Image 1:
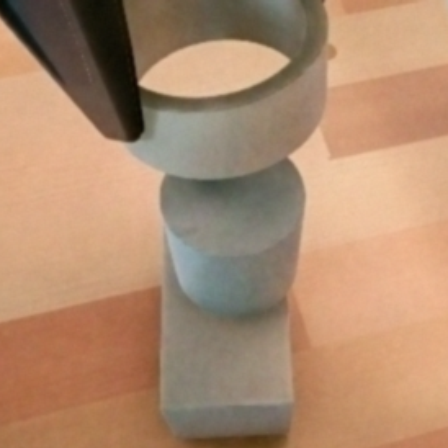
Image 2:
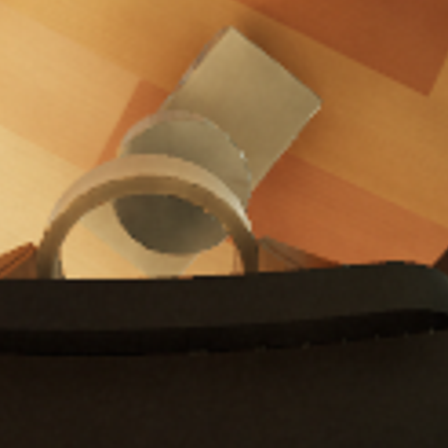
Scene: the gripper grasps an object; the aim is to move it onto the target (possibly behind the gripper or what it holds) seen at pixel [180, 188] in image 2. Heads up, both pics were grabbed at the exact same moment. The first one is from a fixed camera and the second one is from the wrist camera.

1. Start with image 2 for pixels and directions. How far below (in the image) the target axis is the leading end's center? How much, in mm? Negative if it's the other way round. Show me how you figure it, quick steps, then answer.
Leading end at (147, 254), target at (180, 188)
Gap along the axis ≈ 12.0 mm
Pushed straight on, it lands at (146, 241)
Its miss has a component of 52.5 px down in the image
Scale that way ≈ 4.76 px/mm
Offset = 52.5 / 4.76 = 11.0 mm
Answer: 11.0
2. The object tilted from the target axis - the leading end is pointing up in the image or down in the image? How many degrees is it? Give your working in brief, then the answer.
Leading end at (147, 254)
10 mm back along its center line: (148, 272)
If it were straight, that would be at (148, 266)
The difference has a component of 6.6 px down in the image
At about 5.28 px/mm, that's 6.6 / 5.28 = 1.2 mm
Its rear end leans asin(1.2 / 10) = 7° that way, so its leading end points up in the image
Answer: up, 7 degrees
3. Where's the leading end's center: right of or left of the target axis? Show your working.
Leading end at (147, 254), target at (180, 188)
Gap along the axis ≈ 12.0 mm
Pushed straight on, it lands at (146, 241)
Its miss has a component of 34.1 px left
Scale that way ≈ 4.92 px/mm
Offset = 34.1 / 4.92 = 6.9 mm
Answer: left
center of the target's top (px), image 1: (232, 193)
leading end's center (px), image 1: (218, 98)
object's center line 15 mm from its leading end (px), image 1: (206, 26)
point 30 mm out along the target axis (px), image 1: (225, 78)
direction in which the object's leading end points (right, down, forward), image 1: [0.06, 0.49, 0.87]
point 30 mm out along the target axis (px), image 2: (190, 214)
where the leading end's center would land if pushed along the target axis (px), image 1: (222, 141)
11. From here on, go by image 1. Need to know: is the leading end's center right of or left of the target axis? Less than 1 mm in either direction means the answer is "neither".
left
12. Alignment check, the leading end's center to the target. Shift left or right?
right
